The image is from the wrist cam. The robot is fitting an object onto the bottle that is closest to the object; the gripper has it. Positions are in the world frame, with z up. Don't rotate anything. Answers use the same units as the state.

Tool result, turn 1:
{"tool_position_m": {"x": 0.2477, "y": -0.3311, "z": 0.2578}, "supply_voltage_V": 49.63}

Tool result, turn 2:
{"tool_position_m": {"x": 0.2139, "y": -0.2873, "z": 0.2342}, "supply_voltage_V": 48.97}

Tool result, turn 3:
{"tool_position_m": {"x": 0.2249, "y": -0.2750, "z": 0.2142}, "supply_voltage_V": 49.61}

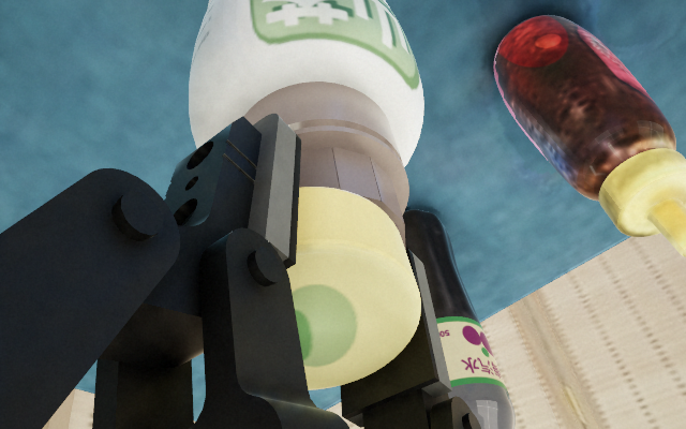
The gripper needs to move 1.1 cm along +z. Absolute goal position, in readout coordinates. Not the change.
{"x": 0.2249, "y": -0.2750, "z": 0.2252}
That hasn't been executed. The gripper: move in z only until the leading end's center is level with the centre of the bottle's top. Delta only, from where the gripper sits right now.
{"x": 0.0000, "y": 0.0000, "z": -0.0027}
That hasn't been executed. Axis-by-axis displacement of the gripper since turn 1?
{"x": -0.0228, "y": 0.0561, "z": -0.0436}
